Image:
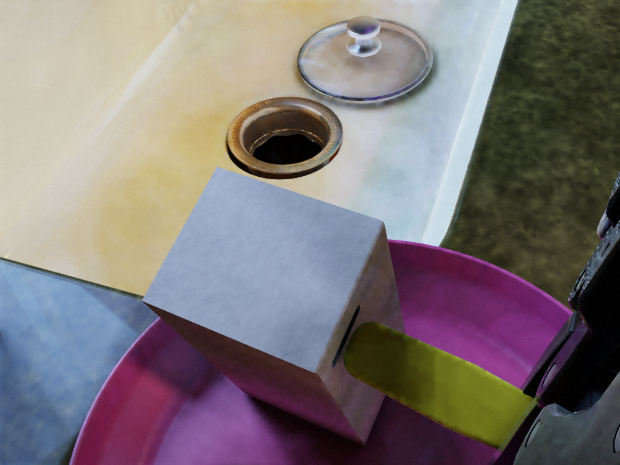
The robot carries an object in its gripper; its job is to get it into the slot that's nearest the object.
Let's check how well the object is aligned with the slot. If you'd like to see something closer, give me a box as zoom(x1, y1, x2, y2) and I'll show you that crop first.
zoom(280, 135, 610, 465)
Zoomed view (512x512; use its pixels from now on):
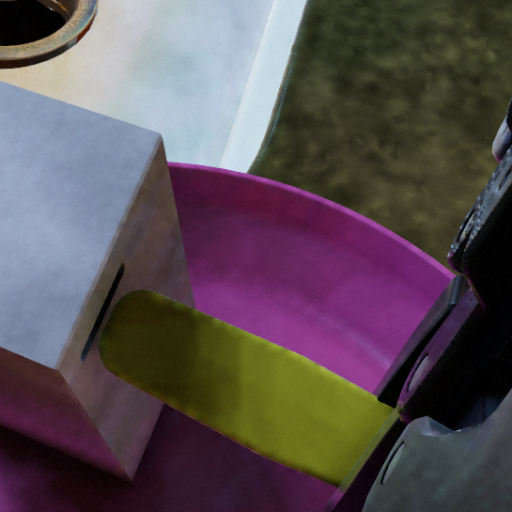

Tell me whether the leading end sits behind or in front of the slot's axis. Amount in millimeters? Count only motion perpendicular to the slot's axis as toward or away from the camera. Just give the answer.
1 mm behind

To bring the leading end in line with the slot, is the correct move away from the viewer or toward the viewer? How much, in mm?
1 mm toward

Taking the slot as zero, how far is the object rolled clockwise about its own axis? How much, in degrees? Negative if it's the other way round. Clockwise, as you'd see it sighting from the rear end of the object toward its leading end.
-8

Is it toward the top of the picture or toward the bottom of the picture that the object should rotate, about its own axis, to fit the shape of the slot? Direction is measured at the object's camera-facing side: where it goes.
up

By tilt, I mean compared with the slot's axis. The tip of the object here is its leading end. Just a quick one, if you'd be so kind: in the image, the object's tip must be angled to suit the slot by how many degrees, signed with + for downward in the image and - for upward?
+5°

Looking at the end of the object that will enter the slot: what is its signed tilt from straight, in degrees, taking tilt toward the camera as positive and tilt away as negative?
5°

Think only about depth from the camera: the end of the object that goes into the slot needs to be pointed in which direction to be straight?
Away from the camera

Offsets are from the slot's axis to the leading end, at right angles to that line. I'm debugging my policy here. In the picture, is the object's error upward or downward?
Downward

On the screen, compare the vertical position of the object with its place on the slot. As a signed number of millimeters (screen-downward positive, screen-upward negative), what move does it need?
-1 mm

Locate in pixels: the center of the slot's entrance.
(103, 311)

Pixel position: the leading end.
(107, 319)

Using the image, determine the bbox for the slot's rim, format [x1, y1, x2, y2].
[79, 260, 125, 363]

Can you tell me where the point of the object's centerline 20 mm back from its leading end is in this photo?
(225, 378)

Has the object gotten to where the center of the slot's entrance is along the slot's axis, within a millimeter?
yes

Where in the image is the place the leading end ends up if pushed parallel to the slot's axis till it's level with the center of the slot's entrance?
(103, 318)

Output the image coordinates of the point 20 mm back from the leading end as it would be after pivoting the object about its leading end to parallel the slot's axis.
(228, 367)
